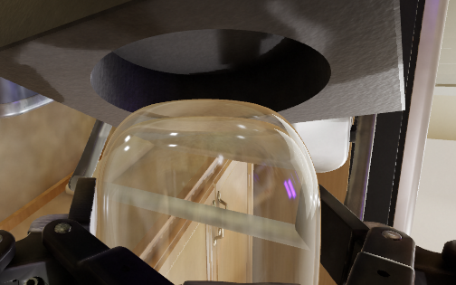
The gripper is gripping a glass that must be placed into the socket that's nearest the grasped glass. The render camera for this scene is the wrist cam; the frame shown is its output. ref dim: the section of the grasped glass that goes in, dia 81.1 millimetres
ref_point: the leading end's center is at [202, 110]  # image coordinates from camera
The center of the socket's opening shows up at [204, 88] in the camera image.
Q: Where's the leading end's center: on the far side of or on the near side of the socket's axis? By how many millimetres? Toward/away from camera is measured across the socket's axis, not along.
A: 13.3 mm to the far side
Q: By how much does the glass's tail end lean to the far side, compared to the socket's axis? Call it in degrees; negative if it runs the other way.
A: +8
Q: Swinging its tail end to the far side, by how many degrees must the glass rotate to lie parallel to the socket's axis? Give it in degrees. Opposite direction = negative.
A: -8
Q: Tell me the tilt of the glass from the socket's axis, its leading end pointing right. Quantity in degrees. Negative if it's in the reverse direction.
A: 0
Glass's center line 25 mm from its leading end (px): [202, 172]
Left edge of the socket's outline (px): [94, 90]
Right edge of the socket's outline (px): [326, 85]
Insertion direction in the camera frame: [0.05, -0.96, 0.28]
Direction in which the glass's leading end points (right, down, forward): [0.03, -0.99, 0.14]
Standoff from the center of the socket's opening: 4.2 mm
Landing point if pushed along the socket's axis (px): [202, 100]
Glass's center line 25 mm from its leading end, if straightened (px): [202, 171]
